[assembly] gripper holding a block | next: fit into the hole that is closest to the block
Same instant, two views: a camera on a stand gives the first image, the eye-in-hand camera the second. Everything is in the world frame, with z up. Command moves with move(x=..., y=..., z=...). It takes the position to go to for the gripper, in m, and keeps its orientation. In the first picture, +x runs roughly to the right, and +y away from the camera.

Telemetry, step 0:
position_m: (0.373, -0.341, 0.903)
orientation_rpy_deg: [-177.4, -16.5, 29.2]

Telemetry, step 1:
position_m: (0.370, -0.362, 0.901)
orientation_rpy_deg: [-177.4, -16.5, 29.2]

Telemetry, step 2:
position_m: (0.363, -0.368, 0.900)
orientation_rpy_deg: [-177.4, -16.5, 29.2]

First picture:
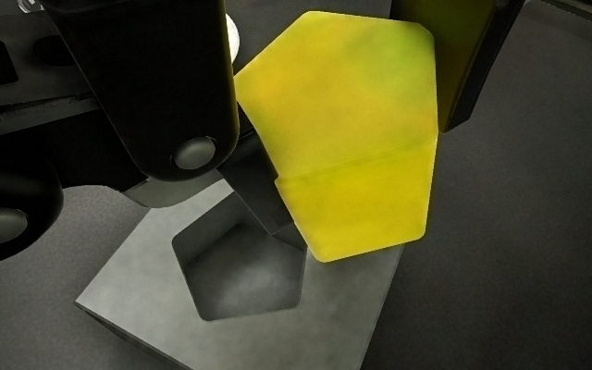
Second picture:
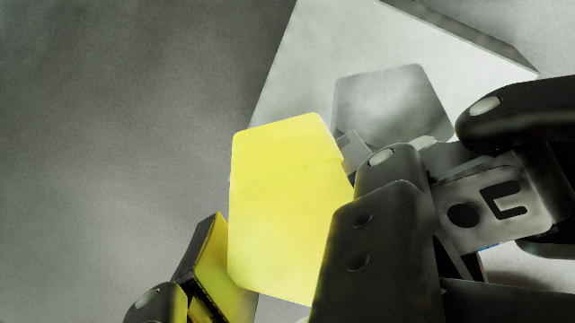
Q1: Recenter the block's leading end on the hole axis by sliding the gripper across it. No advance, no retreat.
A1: move(x=0.335, y=-0.374, z=0.900)
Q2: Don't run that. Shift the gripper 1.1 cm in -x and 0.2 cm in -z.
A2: move(x=0.352, y=-0.368, z=0.898)
